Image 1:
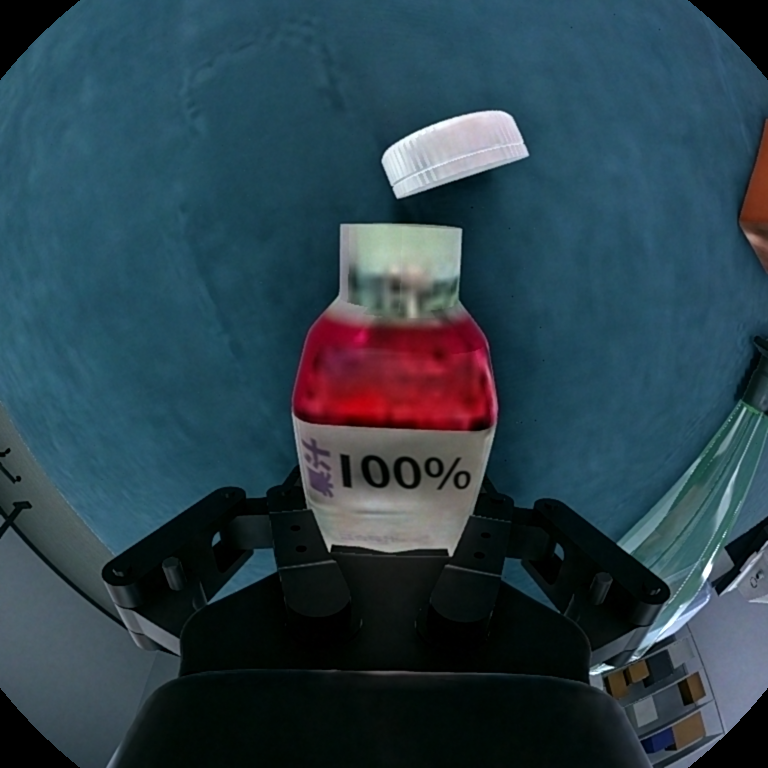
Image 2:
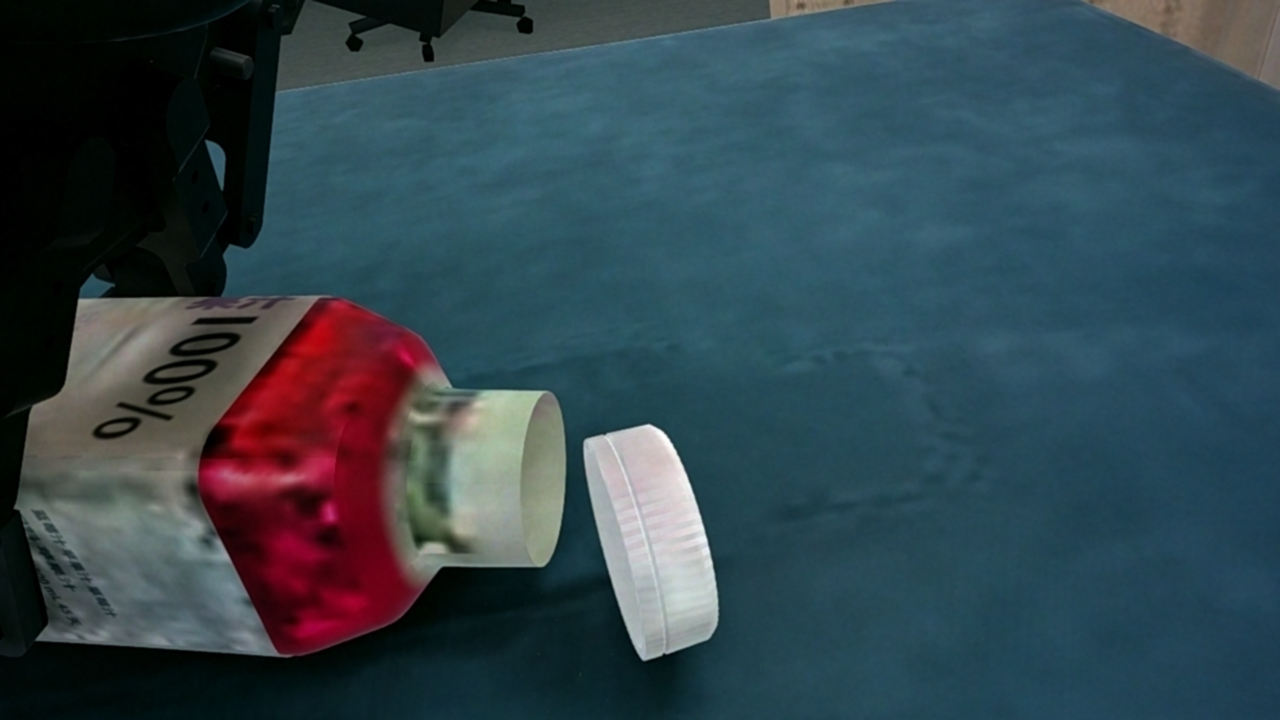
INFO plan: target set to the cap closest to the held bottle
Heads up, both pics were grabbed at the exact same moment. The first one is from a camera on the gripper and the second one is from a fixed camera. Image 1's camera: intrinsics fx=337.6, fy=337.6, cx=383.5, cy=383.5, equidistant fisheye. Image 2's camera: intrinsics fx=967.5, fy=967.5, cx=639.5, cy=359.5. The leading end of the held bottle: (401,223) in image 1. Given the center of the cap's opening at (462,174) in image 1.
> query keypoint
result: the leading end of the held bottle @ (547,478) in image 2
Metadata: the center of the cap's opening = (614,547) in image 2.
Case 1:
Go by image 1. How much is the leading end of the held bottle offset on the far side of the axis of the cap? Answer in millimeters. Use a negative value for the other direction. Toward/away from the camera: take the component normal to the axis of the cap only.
-3.6
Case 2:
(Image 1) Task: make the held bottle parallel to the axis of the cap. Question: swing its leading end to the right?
no
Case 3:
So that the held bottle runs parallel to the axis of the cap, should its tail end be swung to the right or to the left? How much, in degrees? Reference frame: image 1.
right, 23.7°
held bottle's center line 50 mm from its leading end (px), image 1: (395,382)
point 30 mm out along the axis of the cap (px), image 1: (496,270)
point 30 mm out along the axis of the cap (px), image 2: (443,594)
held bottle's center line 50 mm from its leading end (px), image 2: (304,473)
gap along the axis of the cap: 7.6 mm
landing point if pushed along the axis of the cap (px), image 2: (585,468)
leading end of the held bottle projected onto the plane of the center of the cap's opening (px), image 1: (390,199)
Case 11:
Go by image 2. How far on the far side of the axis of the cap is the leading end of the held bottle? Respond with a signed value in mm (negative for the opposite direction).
14.9
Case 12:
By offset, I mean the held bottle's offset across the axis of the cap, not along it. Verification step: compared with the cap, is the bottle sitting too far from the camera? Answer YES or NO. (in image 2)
YES
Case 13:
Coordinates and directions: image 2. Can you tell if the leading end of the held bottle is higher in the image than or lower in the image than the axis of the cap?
higher
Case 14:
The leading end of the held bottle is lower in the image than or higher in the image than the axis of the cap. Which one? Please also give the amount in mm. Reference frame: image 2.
higher, 15.3 mm
